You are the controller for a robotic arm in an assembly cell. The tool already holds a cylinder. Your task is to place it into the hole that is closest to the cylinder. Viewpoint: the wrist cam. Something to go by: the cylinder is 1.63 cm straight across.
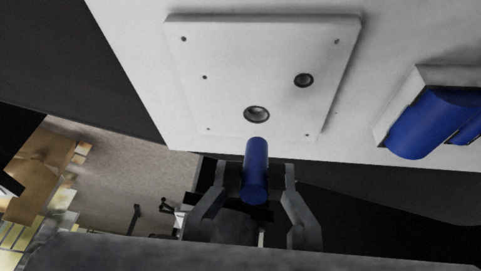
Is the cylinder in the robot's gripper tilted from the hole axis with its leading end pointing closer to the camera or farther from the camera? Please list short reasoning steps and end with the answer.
If it were straight, the cylinder would be seen about 57° from end-on
It's seen about 34° from end-on
Its back end leans 57 - 34 = 23° closer to the camera, so its leading end points farther from the camera
So: farther
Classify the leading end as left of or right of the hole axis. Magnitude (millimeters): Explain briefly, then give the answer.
Leading end at (257, 145), hole at (256, 115)
Gap along the axis ≈ 30.7 mm
Pushed straight in, it lands at (259, 114)
Its miss has a component of 3.2 px right
Scale that way ≈ 1.22 px/mm
Offset = 3.2 / 1.22 = 2.6 mm
So: 2.6 mm right
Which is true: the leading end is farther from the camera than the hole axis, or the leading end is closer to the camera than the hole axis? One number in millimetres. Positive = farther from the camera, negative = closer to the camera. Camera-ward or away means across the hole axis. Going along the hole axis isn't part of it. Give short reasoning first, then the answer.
Leading end at (257, 145), hole at (256, 115)
Gap along the axis ≈ 30.7 mm
Pushed straight in, it lands at (259, 114)
Its miss has a component of 1.0 px closer to the camera
Scale that way ≈ 0.8 px/mm
Offset = 1.0 / 0.8 = 1.2 mm
So: -1.2
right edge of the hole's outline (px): (267, 116)
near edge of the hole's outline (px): (257, 107)
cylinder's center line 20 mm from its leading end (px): (255, 162)
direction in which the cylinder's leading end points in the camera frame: [0.10, -0.52, 0.85]
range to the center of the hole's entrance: 18.8 cm
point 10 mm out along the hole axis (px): (255, 124)
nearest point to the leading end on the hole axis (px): (253, 146)
